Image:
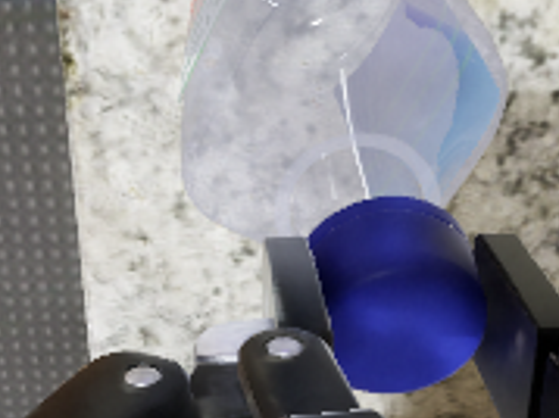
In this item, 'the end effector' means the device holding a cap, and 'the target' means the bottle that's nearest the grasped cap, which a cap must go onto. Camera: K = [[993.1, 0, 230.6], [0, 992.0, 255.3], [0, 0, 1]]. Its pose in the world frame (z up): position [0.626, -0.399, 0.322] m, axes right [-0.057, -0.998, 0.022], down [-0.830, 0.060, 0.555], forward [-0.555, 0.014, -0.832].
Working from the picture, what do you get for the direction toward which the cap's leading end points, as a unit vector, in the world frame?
[0.09, 0.00, -1.00]

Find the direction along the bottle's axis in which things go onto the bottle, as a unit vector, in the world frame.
[0.00, 0.00, -1.00]

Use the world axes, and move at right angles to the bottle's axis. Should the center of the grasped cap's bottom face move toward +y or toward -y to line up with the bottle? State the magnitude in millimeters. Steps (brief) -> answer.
Move to the right ≈ -2.1 mm, along [0.22, -0.97, 0.00]
Move further from the camera ≈ 0.1 mm, along [-0.97, -0.22, 0.00]
y: -2.1 × -0.97 + 0.1 × -0.22 = 2.0 mm
Answer: +y, 2.0 mm

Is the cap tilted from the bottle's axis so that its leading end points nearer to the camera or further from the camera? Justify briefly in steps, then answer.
If it were straight, the cap would be seen about 36° from end-on
It's seen about 41° from end-on
Its rear end leans 41 - 36 = 5° further from the camera, so its leading end points nearer to the camera
Answer: nearer

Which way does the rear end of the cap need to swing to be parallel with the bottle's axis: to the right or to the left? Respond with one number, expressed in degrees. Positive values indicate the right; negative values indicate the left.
+1

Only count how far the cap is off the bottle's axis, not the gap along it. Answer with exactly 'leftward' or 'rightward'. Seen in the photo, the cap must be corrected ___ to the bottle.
leftward

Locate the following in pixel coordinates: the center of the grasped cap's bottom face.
[382, 266]

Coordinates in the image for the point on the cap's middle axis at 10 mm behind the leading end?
[391, 304]

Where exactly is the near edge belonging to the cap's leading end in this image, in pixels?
[365, 197]

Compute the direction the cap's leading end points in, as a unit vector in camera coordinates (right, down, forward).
[-0.03, -0.63, 0.78]

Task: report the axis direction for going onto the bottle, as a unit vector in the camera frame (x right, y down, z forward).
[-0.02, -0.55, 0.83]

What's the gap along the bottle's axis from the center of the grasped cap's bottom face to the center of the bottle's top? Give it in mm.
6.1 mm

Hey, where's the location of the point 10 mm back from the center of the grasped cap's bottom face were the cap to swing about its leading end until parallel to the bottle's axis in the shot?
[391, 299]

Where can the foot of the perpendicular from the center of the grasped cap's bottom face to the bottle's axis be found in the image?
[371, 269]

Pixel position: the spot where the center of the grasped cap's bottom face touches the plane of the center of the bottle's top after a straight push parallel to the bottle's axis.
[377, 247]
